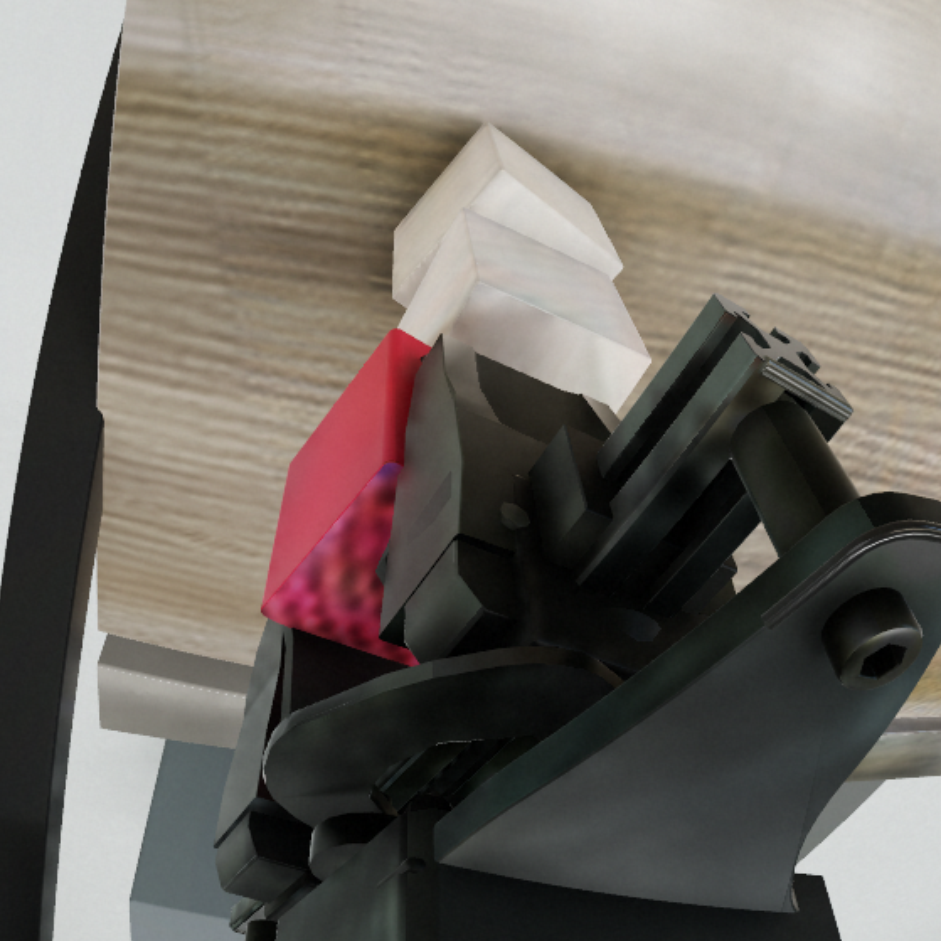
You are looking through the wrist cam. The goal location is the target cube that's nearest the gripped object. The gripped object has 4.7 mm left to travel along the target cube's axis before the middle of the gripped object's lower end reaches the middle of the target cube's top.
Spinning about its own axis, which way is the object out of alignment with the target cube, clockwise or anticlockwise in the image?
It's out clockwise.
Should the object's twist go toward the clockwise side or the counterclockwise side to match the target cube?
counterclockwise
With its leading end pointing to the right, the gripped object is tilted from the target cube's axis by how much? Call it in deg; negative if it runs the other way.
0
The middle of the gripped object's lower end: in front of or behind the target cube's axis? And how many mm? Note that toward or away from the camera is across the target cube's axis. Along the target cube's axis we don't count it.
Behind, 2.1 mm
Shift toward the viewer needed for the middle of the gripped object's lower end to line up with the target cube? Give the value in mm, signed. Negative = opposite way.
2.1
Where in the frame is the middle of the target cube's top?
[518, 405]
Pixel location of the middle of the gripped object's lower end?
[422, 447]
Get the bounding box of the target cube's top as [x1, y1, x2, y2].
[383, 280, 655, 508]
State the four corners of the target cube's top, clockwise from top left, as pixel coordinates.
[476, 280], [655, 361], [551, 508], [383, 445]
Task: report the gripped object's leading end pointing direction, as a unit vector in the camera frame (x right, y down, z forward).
[0.03, -0.50, 0.87]
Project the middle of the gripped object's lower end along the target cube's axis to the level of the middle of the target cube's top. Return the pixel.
[421, 428]
